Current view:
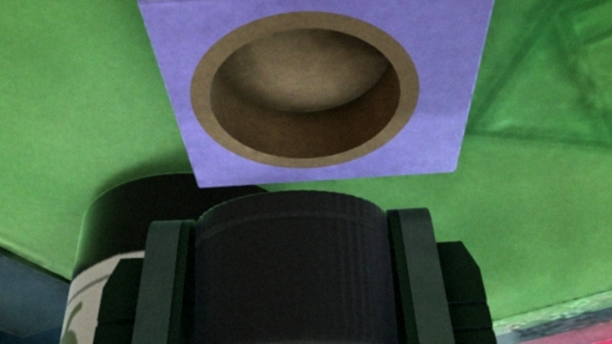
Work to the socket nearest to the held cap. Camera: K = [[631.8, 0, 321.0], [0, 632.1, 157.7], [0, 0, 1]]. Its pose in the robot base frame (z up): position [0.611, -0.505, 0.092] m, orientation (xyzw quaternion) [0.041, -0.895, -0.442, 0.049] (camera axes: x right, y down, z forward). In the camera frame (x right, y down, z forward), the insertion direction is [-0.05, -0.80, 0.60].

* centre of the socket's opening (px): (305,101)
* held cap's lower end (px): (292,222)
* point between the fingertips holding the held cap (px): (293,272)
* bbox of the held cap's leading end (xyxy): [195, 185, 387, 250]
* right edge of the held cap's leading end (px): (387,218)
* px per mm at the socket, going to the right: 5.0
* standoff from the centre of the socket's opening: 28 mm
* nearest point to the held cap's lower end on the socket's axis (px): (312,222)
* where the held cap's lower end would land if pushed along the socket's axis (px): (289,100)
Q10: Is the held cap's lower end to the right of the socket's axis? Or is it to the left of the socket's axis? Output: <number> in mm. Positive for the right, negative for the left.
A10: -3
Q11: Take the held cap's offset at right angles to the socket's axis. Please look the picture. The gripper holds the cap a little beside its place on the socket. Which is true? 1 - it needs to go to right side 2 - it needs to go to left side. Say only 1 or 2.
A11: 1
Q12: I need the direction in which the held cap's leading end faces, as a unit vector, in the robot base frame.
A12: [0.03, -0.21, -0.98]
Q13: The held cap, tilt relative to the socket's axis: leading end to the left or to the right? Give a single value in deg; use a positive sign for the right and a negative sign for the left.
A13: 0
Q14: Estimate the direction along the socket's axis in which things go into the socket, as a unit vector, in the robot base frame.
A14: [0.00, 0.00, -1.00]
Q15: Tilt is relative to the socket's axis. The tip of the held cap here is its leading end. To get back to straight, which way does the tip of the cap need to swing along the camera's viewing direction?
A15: Away from the camera
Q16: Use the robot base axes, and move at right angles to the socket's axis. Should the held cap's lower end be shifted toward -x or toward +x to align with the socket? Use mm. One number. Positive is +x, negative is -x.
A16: -3
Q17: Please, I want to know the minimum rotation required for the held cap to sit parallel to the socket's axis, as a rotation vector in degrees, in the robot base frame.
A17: [12, 2, 0]
